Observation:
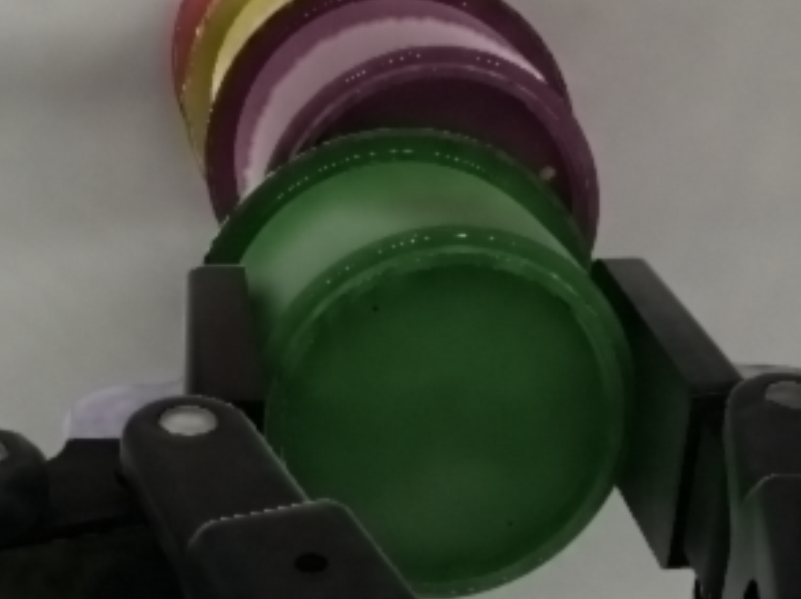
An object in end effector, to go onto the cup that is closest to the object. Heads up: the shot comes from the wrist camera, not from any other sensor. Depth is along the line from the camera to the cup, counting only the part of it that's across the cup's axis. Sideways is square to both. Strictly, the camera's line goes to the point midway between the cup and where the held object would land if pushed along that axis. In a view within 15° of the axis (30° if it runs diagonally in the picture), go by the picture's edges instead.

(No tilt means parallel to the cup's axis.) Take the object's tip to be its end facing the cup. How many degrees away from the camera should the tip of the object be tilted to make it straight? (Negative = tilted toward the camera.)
-5°
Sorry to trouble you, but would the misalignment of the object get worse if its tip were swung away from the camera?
Yes
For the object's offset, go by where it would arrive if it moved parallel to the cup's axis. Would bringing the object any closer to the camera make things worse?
No
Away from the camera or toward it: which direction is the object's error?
Away from the camera.
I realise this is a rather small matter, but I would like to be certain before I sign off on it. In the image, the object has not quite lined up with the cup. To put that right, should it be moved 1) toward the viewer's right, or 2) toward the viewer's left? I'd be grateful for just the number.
1
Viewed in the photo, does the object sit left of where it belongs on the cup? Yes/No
Yes
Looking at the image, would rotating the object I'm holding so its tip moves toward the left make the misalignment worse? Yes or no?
Yes
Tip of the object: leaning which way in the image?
Left
